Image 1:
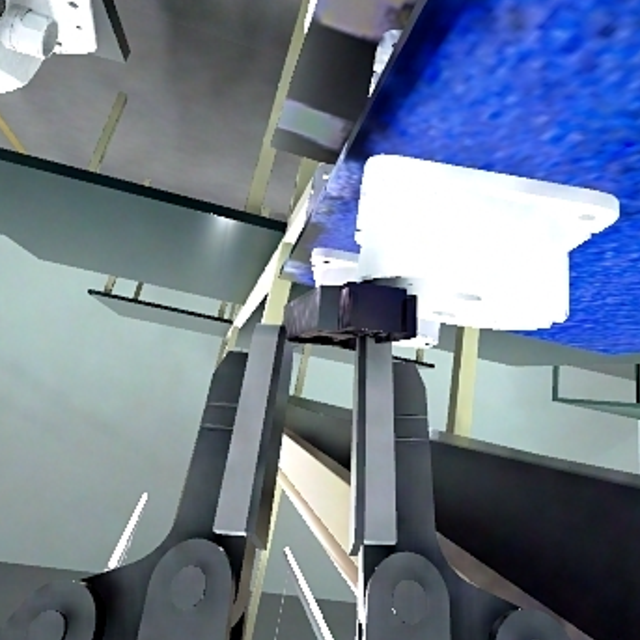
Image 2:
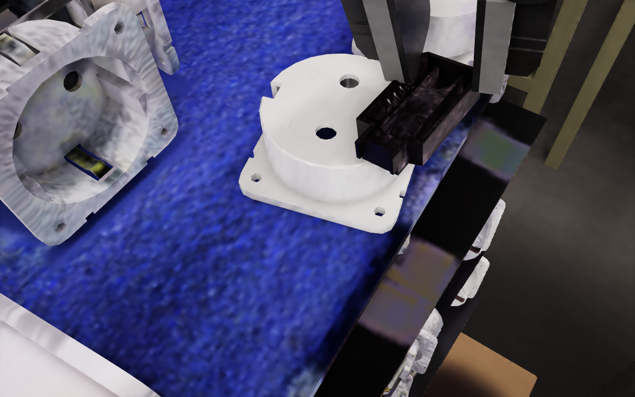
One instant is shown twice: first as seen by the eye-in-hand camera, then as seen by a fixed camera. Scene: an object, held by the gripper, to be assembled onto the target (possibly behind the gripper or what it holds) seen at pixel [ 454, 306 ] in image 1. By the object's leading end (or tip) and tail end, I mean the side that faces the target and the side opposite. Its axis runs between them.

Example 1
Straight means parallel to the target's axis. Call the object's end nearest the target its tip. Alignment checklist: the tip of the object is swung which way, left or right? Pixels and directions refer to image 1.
left
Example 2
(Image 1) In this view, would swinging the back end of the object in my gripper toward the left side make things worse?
No
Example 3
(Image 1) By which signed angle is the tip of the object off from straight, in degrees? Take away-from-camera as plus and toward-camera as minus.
-2°
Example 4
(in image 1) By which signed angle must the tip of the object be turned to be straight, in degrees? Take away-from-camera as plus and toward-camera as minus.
+2°
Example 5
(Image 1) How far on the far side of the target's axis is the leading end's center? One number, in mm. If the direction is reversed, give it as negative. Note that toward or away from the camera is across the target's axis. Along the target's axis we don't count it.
-4.6
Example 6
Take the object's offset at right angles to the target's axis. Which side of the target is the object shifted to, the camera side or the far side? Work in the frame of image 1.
The camera side, 4.6 mm.
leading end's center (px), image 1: (346, 299)
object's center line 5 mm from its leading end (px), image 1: (345, 326)
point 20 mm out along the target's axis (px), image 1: (443, 413)
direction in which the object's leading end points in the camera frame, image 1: [0.05, -0.94, 0.35]
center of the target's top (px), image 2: (338, 105)
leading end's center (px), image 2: (416, 122)
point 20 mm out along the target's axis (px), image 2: (338, 43)
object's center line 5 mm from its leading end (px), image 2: (416, 107)
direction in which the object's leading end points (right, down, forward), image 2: [0.14, 0.62, 0.78]
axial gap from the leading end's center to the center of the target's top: 3.2 mm
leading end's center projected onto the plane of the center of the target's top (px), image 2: (415, 131)
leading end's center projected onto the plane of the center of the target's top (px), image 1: (349, 283)
